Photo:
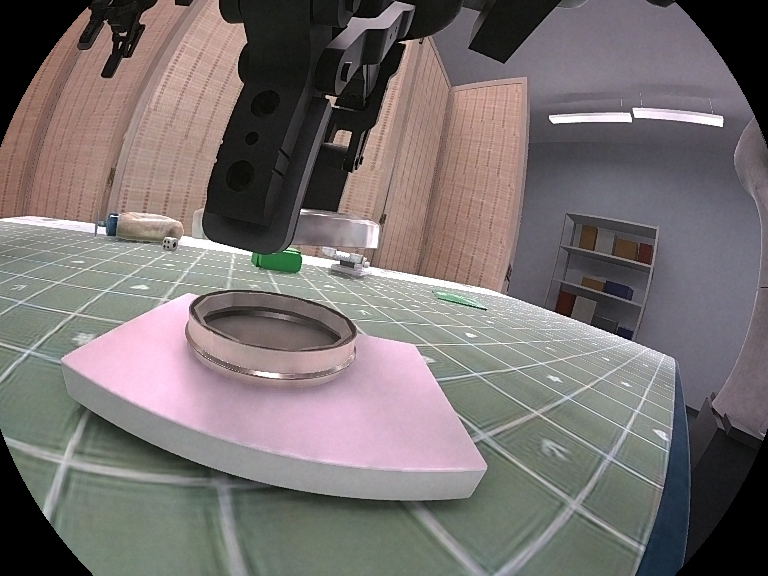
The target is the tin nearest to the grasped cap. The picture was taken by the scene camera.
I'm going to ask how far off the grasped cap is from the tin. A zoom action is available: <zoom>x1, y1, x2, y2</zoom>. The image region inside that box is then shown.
<zoom>90, 160, 430, 500</zoom>
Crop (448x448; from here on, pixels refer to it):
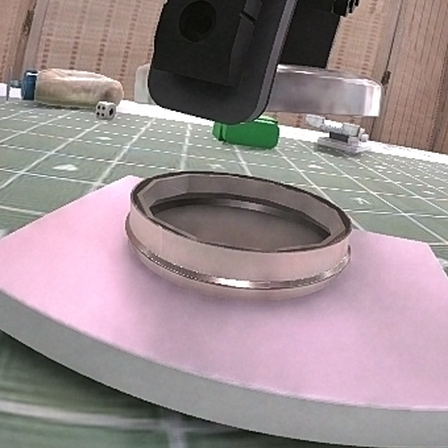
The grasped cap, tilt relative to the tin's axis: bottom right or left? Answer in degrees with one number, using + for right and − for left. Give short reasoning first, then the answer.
Bottom at (257, 106)
10 mm back along its center line: (260, 69)
If it were straight, that would be at (265, 70)
The difference has a component of 4.6 px left
At about 3.64 px/mm, that's 4.6 / 3.64 = 1.3 mm
Its top leans asin(1.3 / 10) = 7° that way, so its bottom points right
Answer: 7
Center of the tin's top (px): (242, 202)
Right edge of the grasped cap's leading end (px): (374, 115)
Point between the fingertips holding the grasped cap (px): (258, 107)
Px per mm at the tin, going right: 3.5
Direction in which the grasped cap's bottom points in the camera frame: [-0.10, 0.98, 0.17]
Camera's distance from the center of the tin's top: 10.7 cm
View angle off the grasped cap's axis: 88°
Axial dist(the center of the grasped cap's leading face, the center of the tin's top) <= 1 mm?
No
